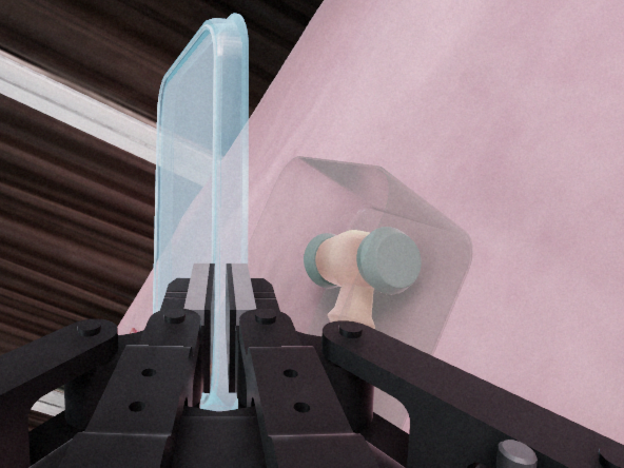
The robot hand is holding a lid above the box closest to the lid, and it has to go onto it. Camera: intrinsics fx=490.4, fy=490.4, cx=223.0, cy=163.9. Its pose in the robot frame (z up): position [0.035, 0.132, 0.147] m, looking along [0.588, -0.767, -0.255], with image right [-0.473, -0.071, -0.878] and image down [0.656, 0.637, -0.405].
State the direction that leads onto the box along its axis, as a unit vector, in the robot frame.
[0.00, 0.00, -1.00]
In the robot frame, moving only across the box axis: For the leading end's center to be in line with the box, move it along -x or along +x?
+x
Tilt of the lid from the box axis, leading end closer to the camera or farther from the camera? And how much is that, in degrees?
farther, 1°
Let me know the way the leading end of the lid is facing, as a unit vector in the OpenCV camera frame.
[0.95, 0.04, 0.31]
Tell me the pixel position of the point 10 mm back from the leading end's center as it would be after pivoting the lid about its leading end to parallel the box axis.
(180, 199)
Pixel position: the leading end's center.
(200, 208)
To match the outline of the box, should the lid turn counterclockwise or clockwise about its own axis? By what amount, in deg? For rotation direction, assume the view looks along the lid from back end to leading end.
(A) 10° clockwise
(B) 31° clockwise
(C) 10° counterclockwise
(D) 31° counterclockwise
A
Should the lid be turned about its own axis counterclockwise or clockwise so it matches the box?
clockwise
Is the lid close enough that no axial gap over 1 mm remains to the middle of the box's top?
no
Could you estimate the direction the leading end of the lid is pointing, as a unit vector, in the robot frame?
[-0.24, -0.28, -0.93]
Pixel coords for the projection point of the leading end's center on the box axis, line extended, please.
(182, 262)
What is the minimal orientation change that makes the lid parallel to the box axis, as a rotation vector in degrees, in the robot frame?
[16, -14, 0]
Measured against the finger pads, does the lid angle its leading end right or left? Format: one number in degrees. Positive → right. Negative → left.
72
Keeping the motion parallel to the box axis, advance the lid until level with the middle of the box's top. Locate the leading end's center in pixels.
(286, 245)
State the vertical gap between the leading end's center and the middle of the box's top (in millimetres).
44.1 mm
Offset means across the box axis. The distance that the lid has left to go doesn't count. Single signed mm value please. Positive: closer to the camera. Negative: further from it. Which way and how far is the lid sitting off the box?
-6.4
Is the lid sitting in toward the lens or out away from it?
out
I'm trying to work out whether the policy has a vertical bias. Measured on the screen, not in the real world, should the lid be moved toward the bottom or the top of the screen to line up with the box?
Bottom
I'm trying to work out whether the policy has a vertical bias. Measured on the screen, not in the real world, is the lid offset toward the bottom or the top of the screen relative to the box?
Top
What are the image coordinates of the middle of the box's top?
(273, 298)
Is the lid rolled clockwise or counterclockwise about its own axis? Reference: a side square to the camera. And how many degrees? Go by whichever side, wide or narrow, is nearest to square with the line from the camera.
0°
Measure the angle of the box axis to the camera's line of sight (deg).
64°
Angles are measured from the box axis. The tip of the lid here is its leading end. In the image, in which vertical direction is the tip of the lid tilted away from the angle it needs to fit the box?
Up
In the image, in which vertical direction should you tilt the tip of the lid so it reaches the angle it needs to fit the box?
Down
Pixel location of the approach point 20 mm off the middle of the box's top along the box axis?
(233, 282)
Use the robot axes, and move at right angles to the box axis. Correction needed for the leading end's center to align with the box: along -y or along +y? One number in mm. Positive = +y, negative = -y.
21.8
